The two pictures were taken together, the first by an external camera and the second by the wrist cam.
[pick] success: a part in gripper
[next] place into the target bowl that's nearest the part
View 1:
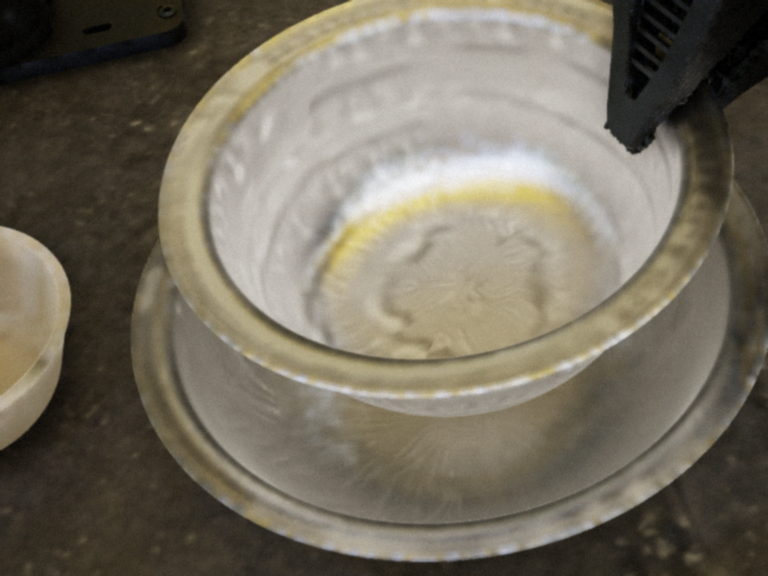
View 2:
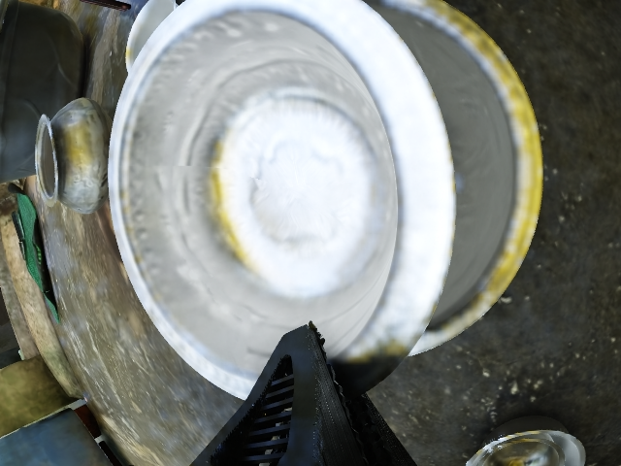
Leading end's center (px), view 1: (461, 291)
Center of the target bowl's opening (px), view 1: (442, 280)
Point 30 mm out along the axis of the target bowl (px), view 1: (432, 221)
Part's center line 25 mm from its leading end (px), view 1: (453, 242)
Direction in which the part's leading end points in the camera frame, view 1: [0.15, 0.64, 0.76]
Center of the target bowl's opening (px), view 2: (321, 171)
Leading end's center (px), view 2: (295, 190)
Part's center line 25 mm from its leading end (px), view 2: (265, 193)
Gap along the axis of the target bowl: 8.2 mm
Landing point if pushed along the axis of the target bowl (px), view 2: (303, 189)
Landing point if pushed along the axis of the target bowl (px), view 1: (463, 307)
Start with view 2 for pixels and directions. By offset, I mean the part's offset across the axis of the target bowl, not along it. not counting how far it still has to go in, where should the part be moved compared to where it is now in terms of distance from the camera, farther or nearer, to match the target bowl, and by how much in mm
nearer, 12.3 mm
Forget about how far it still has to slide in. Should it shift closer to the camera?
Yes
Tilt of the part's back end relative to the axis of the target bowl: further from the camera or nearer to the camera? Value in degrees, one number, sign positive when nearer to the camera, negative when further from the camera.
-1
